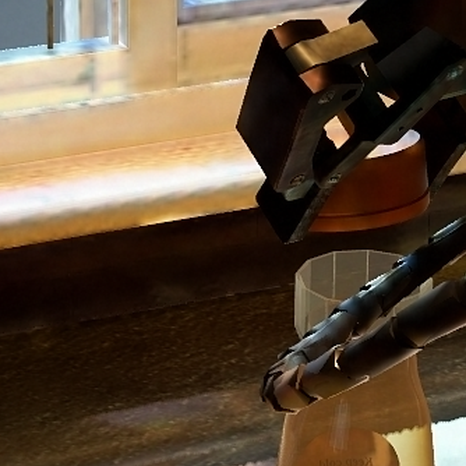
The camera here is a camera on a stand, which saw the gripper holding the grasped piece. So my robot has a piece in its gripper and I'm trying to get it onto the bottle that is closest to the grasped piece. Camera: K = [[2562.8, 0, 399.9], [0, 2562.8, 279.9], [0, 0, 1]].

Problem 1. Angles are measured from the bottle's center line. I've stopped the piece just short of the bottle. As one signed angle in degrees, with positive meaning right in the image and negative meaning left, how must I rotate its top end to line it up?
6.2°

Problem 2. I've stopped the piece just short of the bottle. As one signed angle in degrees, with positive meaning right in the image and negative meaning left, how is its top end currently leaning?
-6.2°

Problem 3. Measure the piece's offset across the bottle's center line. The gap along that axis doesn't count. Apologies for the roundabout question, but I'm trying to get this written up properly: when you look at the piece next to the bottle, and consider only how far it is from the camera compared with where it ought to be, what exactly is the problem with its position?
It's too close to the camera

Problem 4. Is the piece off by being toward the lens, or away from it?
Toward the lens, 7.0 mm.

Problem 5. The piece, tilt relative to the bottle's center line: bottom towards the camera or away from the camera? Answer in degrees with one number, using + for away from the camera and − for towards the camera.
-7.5

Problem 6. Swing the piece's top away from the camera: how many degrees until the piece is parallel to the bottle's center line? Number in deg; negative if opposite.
-7.5

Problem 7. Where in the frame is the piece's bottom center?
(352, 210)

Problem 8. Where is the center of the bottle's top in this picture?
(364, 276)

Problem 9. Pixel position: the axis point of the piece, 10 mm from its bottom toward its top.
(350, 182)

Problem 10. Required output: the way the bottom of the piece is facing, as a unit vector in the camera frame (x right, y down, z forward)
[0.07, 0.96, 0.29]

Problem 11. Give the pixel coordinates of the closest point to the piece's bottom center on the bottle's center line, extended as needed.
(366, 203)

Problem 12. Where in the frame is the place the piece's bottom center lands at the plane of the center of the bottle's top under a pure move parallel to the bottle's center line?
(350, 284)
